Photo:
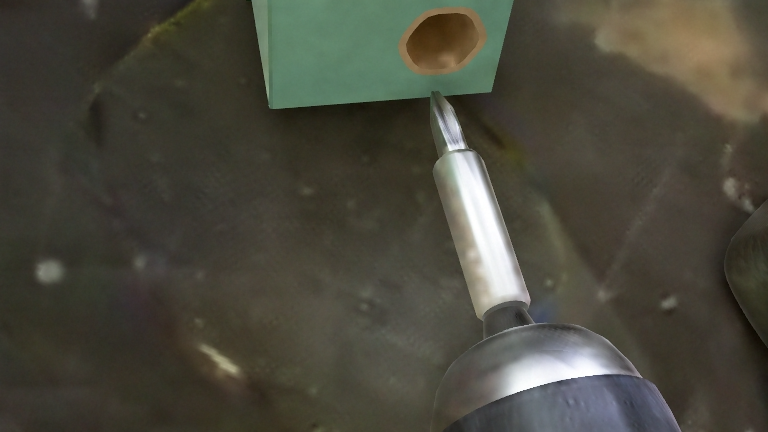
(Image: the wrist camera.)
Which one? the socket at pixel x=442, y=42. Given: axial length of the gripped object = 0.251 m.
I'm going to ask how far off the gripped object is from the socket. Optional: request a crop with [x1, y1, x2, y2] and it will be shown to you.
[350, 0, 590, 240]
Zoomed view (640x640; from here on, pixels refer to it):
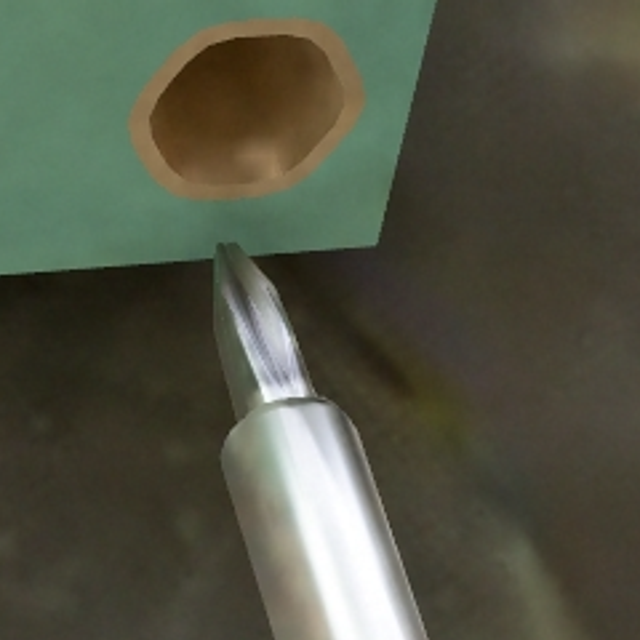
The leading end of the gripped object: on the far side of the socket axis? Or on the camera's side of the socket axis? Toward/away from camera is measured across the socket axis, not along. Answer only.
Far side
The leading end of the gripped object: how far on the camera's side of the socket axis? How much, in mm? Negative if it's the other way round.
-10
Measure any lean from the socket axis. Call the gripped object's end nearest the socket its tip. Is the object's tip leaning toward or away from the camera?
It's leaning toward the camera.
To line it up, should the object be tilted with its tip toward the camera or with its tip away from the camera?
Tilt it 3° with its tip away from the camera.
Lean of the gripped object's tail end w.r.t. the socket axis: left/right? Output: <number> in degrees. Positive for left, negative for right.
-1
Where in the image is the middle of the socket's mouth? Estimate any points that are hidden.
(247, 112)
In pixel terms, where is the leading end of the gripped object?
(223, 244)
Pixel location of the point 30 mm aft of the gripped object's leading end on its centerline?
(333, 576)
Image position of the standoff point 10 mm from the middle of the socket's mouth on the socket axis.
(281, 210)
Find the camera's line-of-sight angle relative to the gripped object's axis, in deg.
50°
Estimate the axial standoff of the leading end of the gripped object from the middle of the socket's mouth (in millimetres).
2 mm
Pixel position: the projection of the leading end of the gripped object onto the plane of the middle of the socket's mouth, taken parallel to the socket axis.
(216, 223)
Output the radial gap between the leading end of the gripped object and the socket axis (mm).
11 mm
